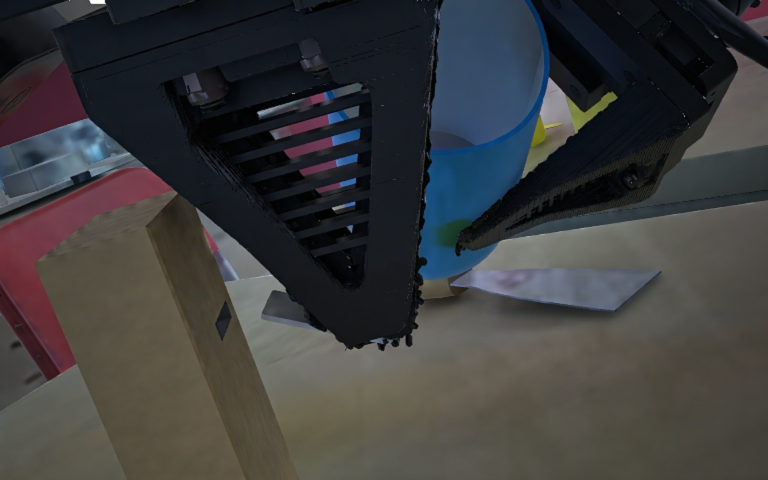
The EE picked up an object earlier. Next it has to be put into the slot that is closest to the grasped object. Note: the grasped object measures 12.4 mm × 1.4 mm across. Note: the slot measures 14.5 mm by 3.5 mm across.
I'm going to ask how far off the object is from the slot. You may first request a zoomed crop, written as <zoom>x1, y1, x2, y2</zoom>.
<zoom>180, 270, 300, 390</zoom>
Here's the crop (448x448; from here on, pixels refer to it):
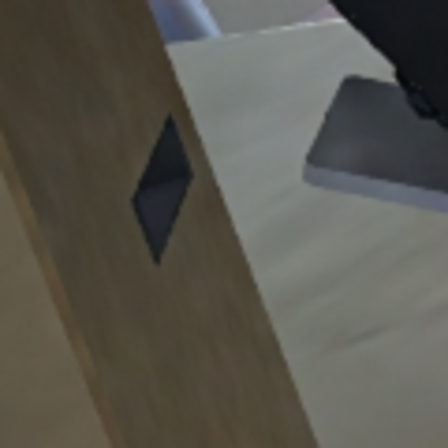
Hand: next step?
Swing the object's tail end 30 deg toward the top of the picture and 3 deg toward the viewer, pivoting on its leading end. Twist it 9 deg clockwise, as seen from its tail end. Move the object 0.001 m toward the viewer. Then guide it straight in.
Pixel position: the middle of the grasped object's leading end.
(321, 126)
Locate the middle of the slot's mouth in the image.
(163, 187)
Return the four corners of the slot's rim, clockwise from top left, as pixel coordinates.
(168, 124), (188, 176), (158, 253), (136, 198)
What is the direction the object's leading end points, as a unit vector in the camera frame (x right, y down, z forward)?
[-0.98, -0.20, 0.00]
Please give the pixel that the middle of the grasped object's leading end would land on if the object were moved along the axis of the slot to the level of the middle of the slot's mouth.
(166, 177)
